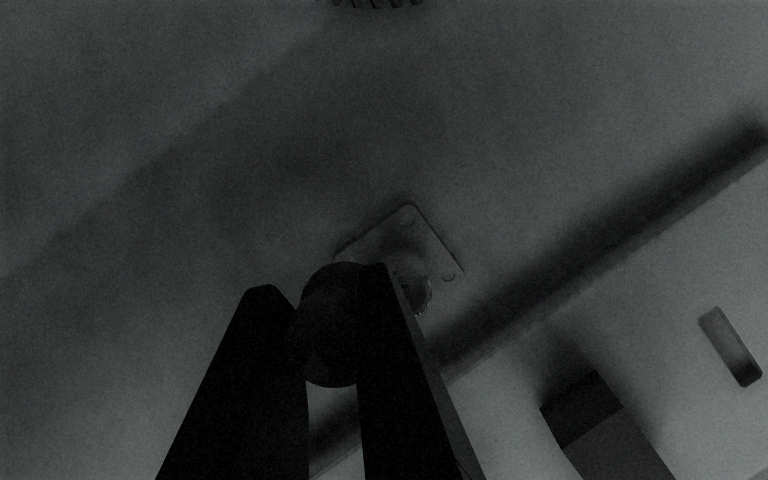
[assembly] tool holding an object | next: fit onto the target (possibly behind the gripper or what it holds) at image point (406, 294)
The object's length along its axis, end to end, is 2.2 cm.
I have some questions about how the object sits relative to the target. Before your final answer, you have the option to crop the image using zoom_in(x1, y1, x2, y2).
zoom_in(150, 150, 450, 450)
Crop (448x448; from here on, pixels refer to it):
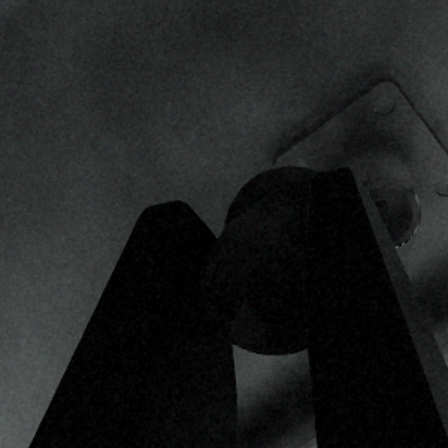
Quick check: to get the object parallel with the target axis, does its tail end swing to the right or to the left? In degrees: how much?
Right, 14°
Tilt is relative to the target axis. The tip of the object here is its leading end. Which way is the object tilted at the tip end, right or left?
Right
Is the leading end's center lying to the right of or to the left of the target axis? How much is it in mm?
Left, 9.3 mm
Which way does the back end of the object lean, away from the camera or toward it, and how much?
Away from the camera, 6 degrees.
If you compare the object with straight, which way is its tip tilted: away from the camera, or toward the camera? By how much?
Toward the camera, 6 degrees
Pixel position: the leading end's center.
(297, 228)
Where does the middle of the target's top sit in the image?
(383, 215)
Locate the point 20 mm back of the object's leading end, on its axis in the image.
(254, 322)
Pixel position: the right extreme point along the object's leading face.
(365, 222)
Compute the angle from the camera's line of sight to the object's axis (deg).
28°
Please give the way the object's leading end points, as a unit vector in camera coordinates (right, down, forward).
[0.17, -0.37, 0.92]
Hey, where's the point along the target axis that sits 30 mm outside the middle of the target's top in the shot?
(414, 318)
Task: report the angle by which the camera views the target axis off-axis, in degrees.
18°
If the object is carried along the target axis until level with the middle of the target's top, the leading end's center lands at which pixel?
(297, 221)
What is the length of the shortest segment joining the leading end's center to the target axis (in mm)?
9.3 mm
